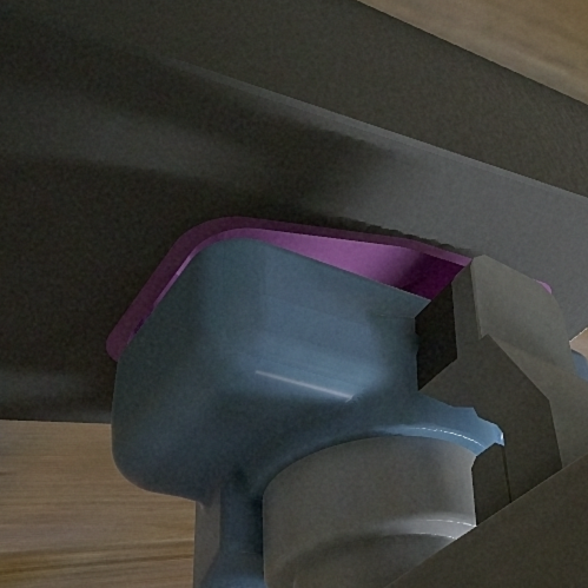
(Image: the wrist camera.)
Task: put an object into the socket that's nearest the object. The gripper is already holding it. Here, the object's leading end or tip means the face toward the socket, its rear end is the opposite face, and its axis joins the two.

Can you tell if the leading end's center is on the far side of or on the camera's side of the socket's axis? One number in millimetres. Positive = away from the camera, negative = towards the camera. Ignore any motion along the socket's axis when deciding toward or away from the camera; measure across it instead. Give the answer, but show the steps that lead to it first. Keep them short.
Leading end at (359, 367), socket at (342, 330)
Gap along the axis ≈ 16.0 mm
Pushed straight in, it lands at (339, 298)
Its miss has a component of 31.2 px towards the camera
Scale that way ≈ 2.47 px/mm
Offset = 31.2 / 2.47 = 12.6 mm
Answer: -12.6
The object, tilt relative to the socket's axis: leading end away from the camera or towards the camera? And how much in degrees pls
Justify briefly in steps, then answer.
If it were straight, the object would be seen about 63° from end-on
It's seen about 57° from end-on
Its rear end leans 63 - 57 = 6° towards the camera, so its leading end points away from the camera
Answer: Away, 6°
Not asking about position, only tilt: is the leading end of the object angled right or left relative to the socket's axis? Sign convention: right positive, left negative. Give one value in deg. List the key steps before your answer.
Leading end at (359, 367)
30 mm back along its center line: (379, 523)
If it were straight, that would be at (404, 525)
The difference has a component of 23.8 px left
At about 6.11 px/mm, that's 23.8 / 6.11 = 3.9 mm
Its rear end leans asin(3.9 / 30) = 7° that way, so its leading end points right
Answer: 7
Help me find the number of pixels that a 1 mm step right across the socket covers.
4.7
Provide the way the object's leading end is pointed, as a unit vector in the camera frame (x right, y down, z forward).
[-0.13, -0.70, 0.70]
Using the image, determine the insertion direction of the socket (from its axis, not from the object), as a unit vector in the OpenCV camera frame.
[-0.27, -0.75, 0.60]
